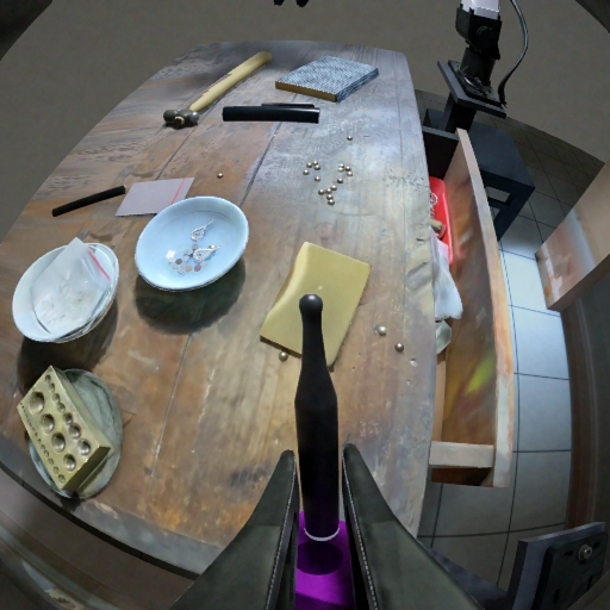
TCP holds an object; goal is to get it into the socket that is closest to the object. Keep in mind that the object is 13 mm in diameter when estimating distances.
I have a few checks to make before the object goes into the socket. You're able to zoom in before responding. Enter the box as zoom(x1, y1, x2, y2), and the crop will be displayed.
zoom(220, 390, 440, 610)
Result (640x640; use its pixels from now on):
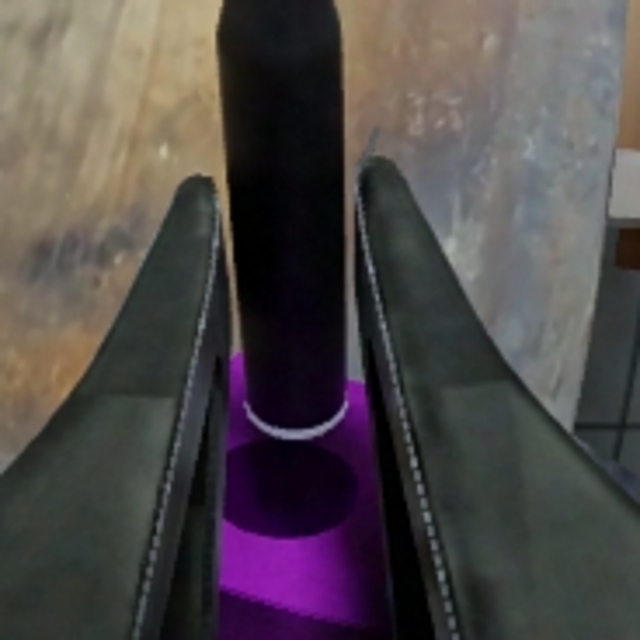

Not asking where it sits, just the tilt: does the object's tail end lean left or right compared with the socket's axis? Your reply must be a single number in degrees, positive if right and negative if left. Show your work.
Leading end at (297, 411)
50 mm back along its center line: (282, 99)
If it were straight, that would be at (331, 72)
The difference has a component of 45.3 px left
At about 9.4 px/mm, that's 45.3 / 9.4 = 4.8 mm
Its tail end leans asin(4.8 / 50) = 6° that way, so its leading end points right
Answer: -6

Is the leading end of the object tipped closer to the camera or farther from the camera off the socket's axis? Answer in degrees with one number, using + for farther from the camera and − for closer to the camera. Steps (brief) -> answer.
If it were straight, the object would be seen about 49° from end-on
It's seen about 40° from end-on
Its tail end leans 49 - 40 = 9° closer to the camera, so its leading end points farther from the camera
Answer: +9

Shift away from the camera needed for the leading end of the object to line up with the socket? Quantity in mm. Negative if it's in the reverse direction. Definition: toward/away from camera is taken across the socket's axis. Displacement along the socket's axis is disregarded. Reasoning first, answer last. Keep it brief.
Leading end at (297, 411), socket at (282, 486)
Gap along the axis ≈ 4.7 mm
Pushed straight in, it lands at (294, 436)
Its miss has a component of 51.0 px farther from the camera
Scale that way ≈ 5.0 px/mm
Offset = 51.0 / 5.0 = 10.2 mm
Answer: -10.2

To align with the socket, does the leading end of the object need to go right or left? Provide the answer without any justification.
left
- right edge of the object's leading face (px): (344, 412)
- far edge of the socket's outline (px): (288, 439)
